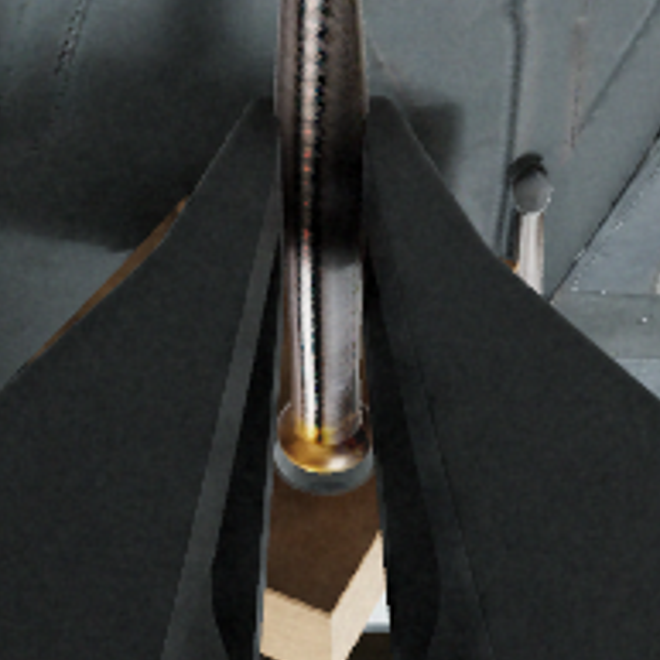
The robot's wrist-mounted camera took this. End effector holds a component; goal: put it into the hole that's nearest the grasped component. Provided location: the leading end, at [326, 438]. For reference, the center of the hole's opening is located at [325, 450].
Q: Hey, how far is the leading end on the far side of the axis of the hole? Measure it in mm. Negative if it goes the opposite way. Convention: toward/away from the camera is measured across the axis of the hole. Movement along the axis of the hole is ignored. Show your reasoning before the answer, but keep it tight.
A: Leading end at [326, 438], hole at [325, 450]
Gap along the axis ≈ 6.0 mm
Pushed straight in, it lands at [326, 458]
Its miss has a component of 8.2 px towards the camera
Scale that way ≈ 5.46 px/mm
Offset = 8.2 / 5.46 = 1.5 mm
Answer: -1.5
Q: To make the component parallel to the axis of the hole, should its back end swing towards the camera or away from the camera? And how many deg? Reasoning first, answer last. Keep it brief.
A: If it were straight, the component would be seen about 32° from end-on
It's seen about 32° from end-on
Its back end leans 32 - 32 = 0°
Answer: 0°
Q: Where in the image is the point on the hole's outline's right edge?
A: [376, 449]
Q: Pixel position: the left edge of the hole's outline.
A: [274, 450]
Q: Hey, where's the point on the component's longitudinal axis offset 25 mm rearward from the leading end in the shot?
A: [324, 336]
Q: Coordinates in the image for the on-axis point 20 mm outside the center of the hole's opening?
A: [324, 377]
